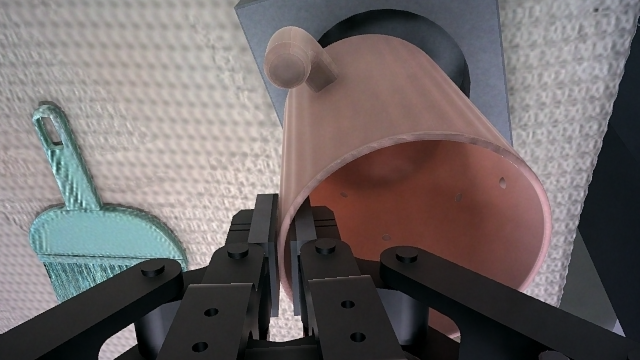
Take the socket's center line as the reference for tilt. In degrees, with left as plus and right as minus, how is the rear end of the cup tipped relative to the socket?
-11°
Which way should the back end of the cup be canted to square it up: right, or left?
It should be canted left.
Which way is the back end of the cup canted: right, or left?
It's canted right.
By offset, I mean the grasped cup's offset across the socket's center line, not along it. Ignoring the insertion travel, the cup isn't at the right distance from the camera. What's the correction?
Bring it closer to the camera.
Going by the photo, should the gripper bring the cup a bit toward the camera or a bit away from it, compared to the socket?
A bit toward the camera, 6.8 mm.
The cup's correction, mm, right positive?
7.1 mm
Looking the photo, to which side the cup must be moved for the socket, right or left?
Right
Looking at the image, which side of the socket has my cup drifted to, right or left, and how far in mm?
Left, 7.1 mm
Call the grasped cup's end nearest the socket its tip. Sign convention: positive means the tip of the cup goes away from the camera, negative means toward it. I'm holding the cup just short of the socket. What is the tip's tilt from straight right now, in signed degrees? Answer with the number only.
5
